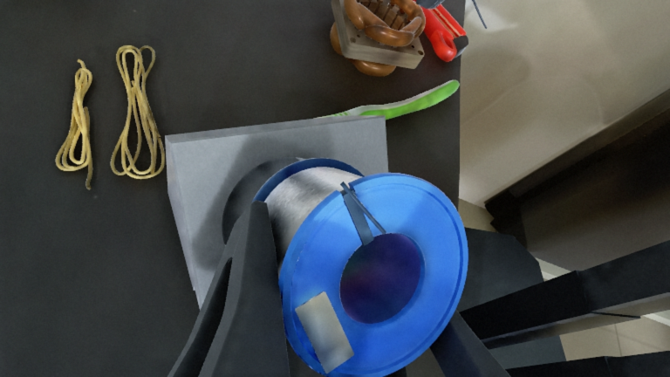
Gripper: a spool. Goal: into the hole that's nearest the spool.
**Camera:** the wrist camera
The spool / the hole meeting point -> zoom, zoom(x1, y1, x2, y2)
zoom(160, 70, 450, 360)
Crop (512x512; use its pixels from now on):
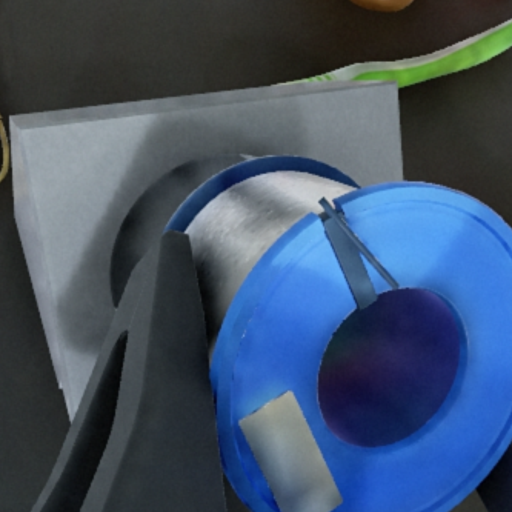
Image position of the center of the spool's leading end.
(276, 283)
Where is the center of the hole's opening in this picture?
(227, 267)
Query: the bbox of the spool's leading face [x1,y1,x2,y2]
[146, 154, 386, 403]
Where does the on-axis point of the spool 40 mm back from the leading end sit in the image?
(392, 368)
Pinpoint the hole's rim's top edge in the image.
(224, 153)
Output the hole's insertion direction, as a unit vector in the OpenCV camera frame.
[-0.43, -0.17, 0.89]
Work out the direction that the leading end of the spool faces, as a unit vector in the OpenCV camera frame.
[-0.42, -0.18, 0.89]
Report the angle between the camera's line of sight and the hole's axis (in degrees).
24°
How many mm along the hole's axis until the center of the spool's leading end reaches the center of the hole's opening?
24.0 mm
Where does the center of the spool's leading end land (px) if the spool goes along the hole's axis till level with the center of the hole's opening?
(233, 253)
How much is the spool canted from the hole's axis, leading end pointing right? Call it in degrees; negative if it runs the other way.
0
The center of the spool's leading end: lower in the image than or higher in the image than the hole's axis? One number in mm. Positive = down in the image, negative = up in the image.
-3.0
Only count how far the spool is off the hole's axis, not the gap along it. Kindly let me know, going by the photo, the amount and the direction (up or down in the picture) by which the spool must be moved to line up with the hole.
Down, 3.0 mm
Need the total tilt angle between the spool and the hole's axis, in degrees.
1°
